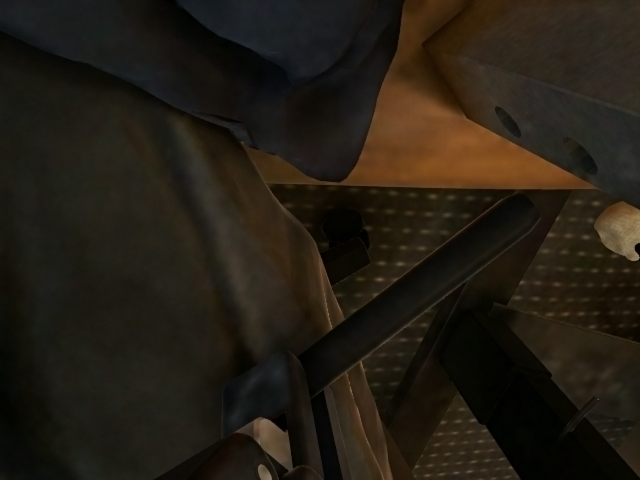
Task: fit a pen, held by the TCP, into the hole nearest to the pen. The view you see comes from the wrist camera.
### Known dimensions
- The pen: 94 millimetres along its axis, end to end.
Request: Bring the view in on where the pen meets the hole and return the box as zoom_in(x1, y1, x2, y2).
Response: zoom_in(380, 90, 640, 350)
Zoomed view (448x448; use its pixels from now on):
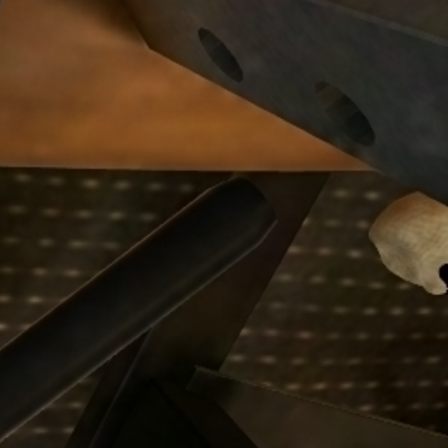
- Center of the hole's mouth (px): [344, 114]
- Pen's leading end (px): [255, 199]
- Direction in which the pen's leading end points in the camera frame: [0.79, -0.61, -0.04]
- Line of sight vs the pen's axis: 74°
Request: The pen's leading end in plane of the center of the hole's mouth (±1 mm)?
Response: No
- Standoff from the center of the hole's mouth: 18.9 mm
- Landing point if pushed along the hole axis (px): [361, 118]
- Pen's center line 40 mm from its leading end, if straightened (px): [40, 363]
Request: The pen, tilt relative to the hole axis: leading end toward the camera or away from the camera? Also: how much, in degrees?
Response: Away, 4°
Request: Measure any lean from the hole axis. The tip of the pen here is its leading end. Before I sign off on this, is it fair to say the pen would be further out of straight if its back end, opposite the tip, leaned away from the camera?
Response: No
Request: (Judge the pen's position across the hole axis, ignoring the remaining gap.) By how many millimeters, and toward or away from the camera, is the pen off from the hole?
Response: 4.2 mm toward the camera.
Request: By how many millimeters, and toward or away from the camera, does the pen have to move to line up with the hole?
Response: 4.2 mm away from the camera.
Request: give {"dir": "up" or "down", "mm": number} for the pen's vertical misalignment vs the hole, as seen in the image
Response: {"dir": "down", "mm": 2.0}
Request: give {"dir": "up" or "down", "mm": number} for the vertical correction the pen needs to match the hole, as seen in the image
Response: {"dir": "up", "mm": 2.0}
